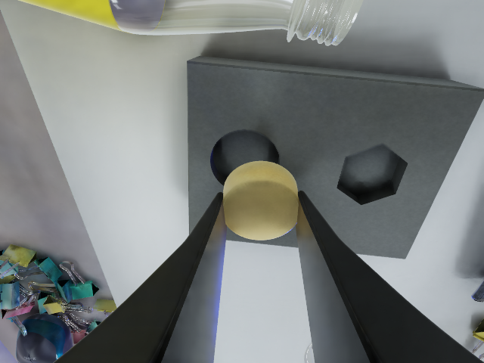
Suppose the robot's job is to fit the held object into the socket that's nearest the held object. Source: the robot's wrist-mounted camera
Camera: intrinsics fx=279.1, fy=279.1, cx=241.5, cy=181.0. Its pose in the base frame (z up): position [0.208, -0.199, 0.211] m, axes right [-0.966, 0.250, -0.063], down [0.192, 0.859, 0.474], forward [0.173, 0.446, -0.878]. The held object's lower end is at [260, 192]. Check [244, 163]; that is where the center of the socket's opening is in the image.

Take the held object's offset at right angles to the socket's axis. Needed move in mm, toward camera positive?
5.5 mm

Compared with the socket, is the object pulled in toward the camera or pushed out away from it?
Pushed out

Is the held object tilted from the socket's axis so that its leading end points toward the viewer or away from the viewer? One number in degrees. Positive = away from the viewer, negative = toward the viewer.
-7

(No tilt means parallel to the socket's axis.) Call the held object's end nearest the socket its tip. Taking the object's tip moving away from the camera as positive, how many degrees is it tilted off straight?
-7°

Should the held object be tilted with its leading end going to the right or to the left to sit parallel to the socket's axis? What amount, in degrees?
Right, 2 degrees

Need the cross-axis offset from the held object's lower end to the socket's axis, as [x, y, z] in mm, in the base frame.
[6.0, -7.6, 0.0]

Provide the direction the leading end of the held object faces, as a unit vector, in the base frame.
[-0.01, -0.12, -0.99]

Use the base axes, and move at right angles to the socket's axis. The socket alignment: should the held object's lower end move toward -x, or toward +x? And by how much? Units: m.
+x, 0.0060 m
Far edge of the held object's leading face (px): [257, 218]
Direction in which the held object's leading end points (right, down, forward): [0.04, -0.58, 0.82]
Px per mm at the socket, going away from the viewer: 1.9
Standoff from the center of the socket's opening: 0.0167 m
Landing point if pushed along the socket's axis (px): [260, 174]
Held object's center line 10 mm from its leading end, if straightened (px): [260, 204]
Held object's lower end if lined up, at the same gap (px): [242, 179]
